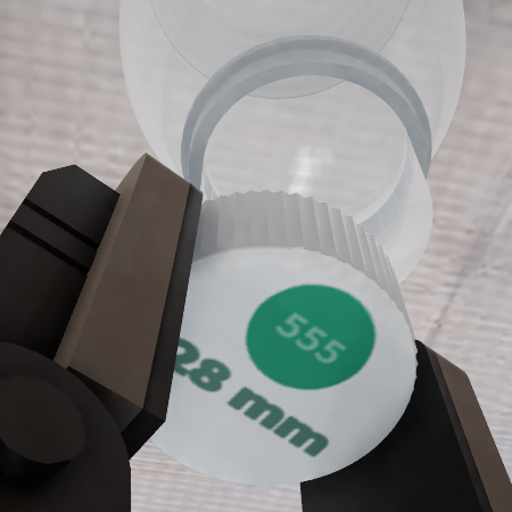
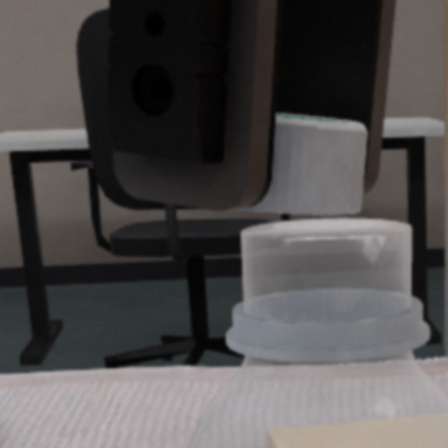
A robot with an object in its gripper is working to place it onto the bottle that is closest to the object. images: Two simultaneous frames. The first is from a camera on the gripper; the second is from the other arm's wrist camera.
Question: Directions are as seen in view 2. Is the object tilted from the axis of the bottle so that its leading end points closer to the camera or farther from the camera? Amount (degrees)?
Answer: 0.9 degrees closer
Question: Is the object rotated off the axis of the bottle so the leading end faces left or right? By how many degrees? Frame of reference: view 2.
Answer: 6.6 degrees left
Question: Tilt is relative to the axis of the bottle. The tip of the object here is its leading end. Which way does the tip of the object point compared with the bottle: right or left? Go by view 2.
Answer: Left
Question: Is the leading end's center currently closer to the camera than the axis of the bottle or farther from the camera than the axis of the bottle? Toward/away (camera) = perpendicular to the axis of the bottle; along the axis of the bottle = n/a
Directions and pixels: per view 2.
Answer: farther
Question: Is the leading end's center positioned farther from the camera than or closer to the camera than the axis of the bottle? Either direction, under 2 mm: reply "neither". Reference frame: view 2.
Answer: farther
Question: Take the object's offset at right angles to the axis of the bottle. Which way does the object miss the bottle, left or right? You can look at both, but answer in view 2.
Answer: left
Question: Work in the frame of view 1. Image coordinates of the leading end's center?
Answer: (263, 311)
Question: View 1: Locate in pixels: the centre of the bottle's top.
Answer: (314, 227)
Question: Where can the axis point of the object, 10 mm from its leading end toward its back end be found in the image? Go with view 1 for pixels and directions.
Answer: (263, 365)
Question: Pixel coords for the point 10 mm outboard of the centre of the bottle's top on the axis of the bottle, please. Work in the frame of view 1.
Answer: (319, 283)
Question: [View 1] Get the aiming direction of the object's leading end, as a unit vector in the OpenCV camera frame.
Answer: [0.01, -0.51, 0.86]
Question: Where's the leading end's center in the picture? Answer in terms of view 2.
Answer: (260, 202)
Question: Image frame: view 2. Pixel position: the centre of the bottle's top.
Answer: (326, 228)
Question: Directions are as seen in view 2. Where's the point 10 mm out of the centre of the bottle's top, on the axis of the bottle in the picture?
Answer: (323, 160)
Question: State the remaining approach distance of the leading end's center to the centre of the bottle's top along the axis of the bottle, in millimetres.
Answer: 3.8 mm
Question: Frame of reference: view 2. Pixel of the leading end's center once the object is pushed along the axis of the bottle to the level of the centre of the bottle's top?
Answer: (262, 227)
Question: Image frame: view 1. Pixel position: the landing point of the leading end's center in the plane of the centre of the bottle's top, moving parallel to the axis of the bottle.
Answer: (263, 290)
